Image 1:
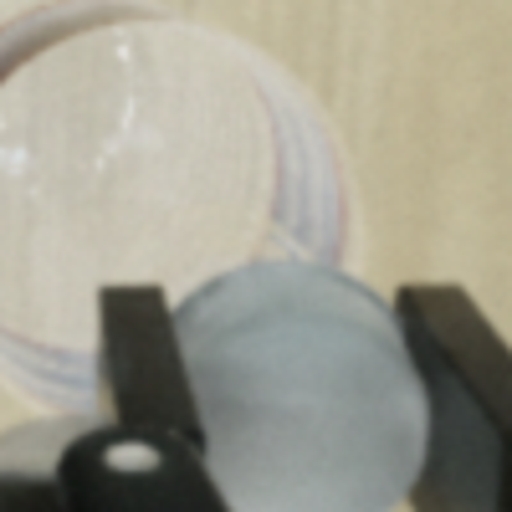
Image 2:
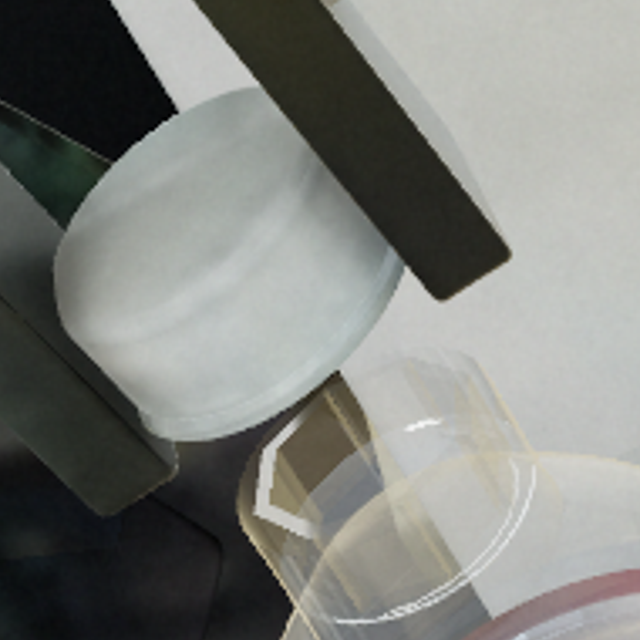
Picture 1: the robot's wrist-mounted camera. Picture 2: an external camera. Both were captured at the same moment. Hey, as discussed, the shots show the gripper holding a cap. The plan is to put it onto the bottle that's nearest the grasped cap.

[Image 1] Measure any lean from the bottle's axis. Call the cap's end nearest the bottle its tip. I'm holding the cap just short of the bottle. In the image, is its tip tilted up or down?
Up
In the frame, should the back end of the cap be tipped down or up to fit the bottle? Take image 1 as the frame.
up
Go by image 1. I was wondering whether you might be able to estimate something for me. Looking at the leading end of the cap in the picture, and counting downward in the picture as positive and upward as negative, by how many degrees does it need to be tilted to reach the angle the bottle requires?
+7°
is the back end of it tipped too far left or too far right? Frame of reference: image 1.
left
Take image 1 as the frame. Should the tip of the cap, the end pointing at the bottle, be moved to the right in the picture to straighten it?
No
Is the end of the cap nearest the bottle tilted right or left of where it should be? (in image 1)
right
